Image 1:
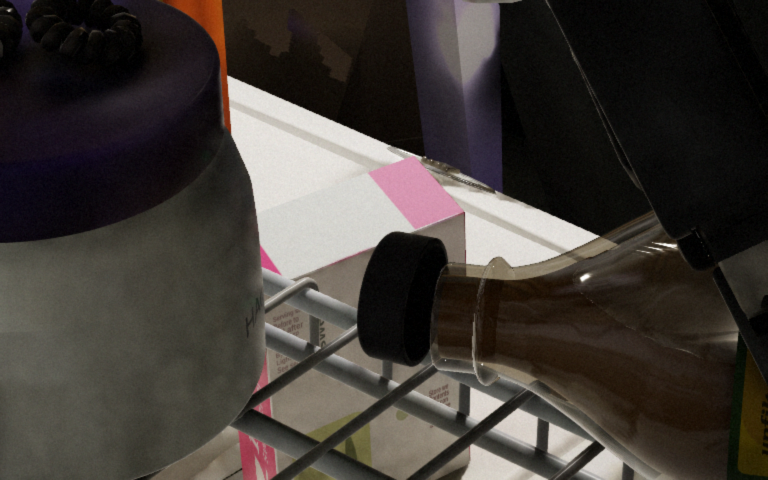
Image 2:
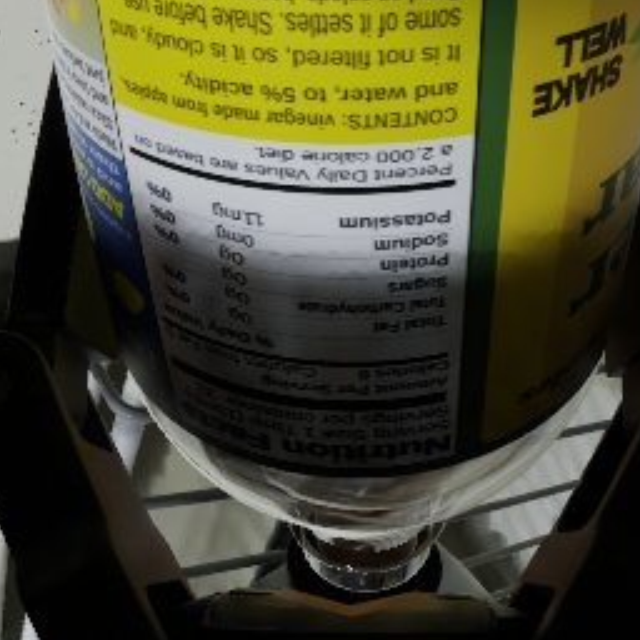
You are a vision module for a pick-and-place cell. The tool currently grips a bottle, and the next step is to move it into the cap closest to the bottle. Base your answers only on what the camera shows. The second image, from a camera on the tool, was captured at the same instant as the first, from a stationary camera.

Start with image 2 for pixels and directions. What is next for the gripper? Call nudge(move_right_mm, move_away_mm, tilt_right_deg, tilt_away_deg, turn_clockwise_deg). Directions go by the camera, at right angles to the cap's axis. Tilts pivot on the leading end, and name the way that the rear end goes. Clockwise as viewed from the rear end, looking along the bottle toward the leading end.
nudge(0.4, -2.1, 6, 7, 0)
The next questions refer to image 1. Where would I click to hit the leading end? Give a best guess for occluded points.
[440, 315]
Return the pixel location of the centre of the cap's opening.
[425, 302]
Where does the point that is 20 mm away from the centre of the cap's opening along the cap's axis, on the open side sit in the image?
[508, 319]
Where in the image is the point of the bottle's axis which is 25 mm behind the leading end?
[549, 326]
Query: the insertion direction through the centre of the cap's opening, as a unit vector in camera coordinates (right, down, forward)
[-0.92, -0.18, 0.34]
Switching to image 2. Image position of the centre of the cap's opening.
[365, 560]
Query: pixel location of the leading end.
[366, 539]
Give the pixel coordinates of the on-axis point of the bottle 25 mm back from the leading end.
[365, 460]
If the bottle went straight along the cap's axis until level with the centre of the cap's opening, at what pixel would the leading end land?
[364, 551]
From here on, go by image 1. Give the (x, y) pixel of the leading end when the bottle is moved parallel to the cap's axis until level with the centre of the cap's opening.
[423, 312]
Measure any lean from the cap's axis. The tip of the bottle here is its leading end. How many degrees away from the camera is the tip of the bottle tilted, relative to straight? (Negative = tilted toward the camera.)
-6.6°
